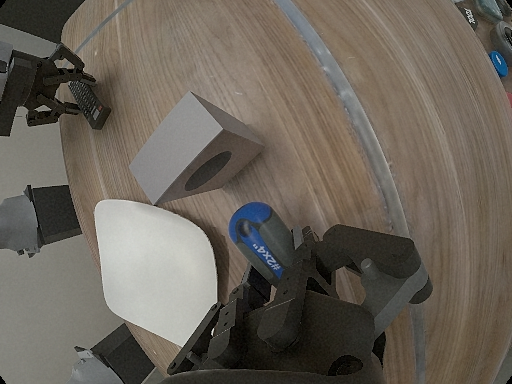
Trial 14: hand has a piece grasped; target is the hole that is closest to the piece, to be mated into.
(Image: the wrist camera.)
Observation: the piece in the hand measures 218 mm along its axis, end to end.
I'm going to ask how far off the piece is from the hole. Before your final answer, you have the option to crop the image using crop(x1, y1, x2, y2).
crop(130, 100, 330, 300)
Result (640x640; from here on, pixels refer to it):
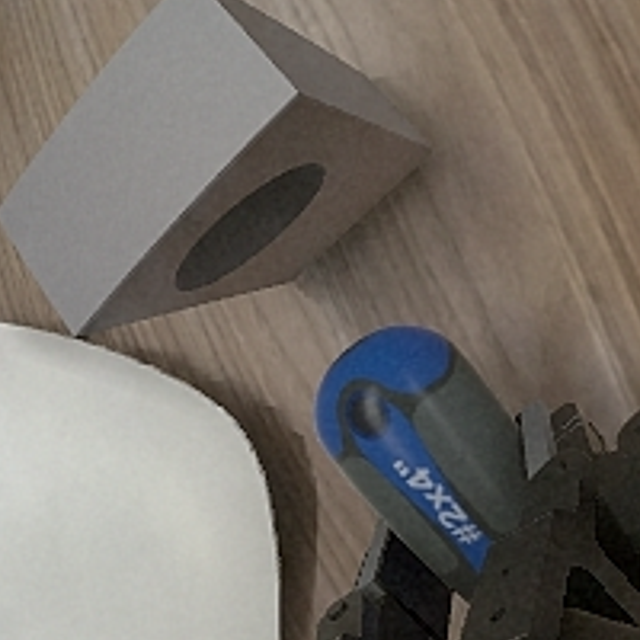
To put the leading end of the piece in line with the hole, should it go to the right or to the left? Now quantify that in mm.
0.5 mm left
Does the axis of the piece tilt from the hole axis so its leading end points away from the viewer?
yes
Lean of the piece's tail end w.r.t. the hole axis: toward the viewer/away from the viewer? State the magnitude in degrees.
2 deg toward
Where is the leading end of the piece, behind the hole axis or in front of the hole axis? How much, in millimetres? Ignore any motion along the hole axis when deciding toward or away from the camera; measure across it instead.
Unclear from this view: somewhere between 3.0 mm in front and 9.0 mm behind. I'd look again from closer, or from another side.
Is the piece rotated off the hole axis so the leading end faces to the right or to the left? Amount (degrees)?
1 deg right
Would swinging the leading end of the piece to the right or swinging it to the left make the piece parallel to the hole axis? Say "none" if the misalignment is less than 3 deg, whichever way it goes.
none
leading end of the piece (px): [349, 347]
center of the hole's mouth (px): [251, 229]
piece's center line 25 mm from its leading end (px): [419, 434]
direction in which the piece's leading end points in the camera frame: [-0.62, -0.77, 0.11]
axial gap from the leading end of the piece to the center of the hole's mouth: 34.6 mm
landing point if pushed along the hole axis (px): [255, 230]
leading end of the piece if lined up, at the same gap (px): [347, 347]
